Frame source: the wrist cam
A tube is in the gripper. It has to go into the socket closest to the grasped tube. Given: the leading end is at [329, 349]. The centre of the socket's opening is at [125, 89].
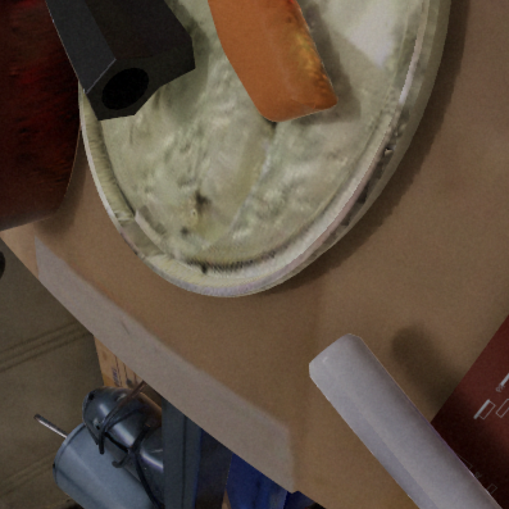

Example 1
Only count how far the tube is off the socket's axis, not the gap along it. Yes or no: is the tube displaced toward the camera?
Yes
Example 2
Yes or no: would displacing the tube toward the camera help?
No
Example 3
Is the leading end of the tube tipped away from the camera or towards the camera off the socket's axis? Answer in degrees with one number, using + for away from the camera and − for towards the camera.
-1
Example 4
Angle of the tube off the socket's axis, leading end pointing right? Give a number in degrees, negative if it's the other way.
-1
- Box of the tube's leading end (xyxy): [305, 330, 352, 368]
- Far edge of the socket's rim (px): [134, 103]
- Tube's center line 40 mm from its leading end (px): [452, 498]
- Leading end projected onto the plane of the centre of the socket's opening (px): [137, 67]
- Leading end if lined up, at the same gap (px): [308, 367]
